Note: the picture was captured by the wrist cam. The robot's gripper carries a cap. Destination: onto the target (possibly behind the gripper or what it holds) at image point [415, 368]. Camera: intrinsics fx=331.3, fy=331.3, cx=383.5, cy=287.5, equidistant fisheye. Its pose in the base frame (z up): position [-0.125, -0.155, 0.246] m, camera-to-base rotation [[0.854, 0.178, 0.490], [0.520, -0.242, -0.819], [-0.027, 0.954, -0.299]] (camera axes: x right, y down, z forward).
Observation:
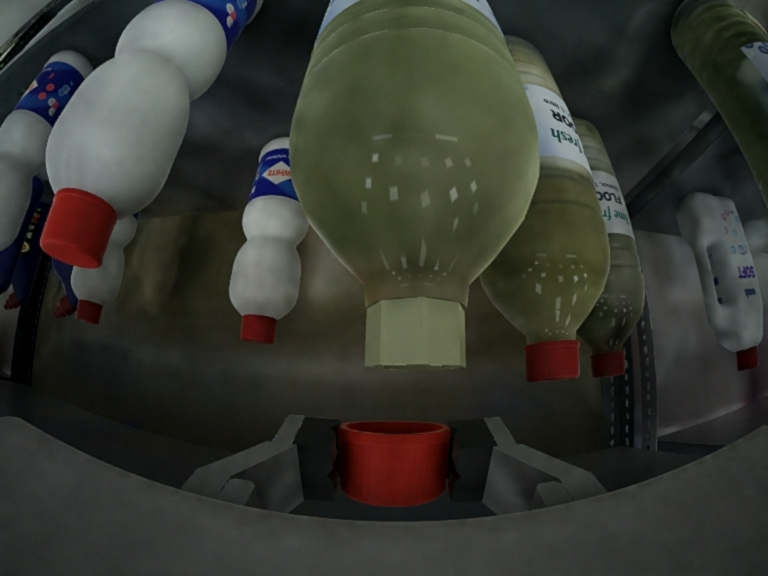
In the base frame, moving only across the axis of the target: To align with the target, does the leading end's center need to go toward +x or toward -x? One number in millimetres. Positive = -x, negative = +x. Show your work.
Move to the right ≈ 5.1 mm, along [0.82, 0.57, 0.00]
Move away from the viewer ≈ -9.3 mm, along [0.57, -0.82, 0.00]
x: 5.1 × 0.82 + -9.3 × 0.57 = -1.1 mm
Answer: 1.1
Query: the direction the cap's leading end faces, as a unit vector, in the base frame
[-0.01, 0.01, -1.00]
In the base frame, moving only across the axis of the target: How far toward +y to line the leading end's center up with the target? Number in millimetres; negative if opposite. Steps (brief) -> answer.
Move to the right ≈ 5.1 mm, along [0.82, 0.57, 0.00]
Move away from the viewer ≈ -9.3 mm, along [0.57, -0.82, 0.00]
y: 5.1 × 0.57 + -9.3 × -0.82 = 10.5 mm
Answer: 10.5
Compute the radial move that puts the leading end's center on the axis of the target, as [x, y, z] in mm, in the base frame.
[-1.1, 10.6, 0.0]
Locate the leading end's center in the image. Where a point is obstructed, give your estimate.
(394, 426)
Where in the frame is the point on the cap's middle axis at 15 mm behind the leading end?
(393, 477)
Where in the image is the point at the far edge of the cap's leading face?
(395, 420)
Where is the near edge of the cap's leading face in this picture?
(392, 435)
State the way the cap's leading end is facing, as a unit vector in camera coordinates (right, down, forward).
[0.02, -0.96, 0.29]
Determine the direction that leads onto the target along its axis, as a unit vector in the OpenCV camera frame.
[0.03, -0.95, 0.30]
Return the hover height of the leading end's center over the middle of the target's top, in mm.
16.0 mm
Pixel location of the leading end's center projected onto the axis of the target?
(414, 431)
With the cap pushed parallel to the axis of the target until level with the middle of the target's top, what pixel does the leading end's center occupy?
(395, 369)
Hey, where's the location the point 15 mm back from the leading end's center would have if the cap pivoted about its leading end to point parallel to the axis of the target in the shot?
(392, 478)
